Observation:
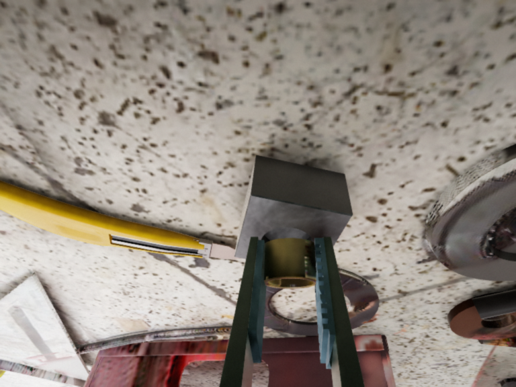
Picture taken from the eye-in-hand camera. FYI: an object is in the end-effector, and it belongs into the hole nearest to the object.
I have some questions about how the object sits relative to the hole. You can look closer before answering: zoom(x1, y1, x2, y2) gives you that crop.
zoom(210, 170, 330, 290)
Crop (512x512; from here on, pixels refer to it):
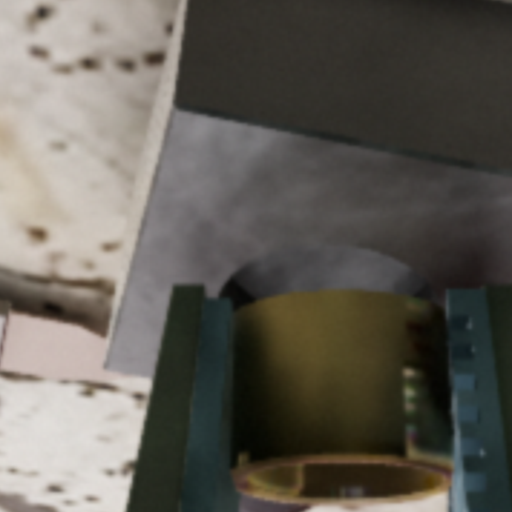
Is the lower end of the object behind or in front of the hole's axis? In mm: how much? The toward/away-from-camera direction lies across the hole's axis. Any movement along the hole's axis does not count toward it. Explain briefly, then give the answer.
Leading end at (342, 327), hole at (328, 317)
Gap along the axis ≈ 8.8 mm
Pushed straight in, it lands at (342, 268)
Its miss has a component of 49.5 px toward the viewer
Scale that way ≈ 5.32 px/mm
Offset = 49.5 / 5.32 = 9.3 mm
=> In front, 9.3 mm
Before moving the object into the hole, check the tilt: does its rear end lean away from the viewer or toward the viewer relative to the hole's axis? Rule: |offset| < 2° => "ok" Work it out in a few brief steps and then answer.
If it were straight, the object would be seen about 52° from end-on
It's seen about 72° from end-on
Its rear end leans 72 - 52 = 20° away from the viewer, so its leading end points toward the viewer
=> Away
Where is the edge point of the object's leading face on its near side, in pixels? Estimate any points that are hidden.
(344, 288)
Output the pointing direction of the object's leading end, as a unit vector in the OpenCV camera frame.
[0.03, -0.88, 0.47]
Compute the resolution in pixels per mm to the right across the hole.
8.2
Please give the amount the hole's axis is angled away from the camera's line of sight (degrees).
52°
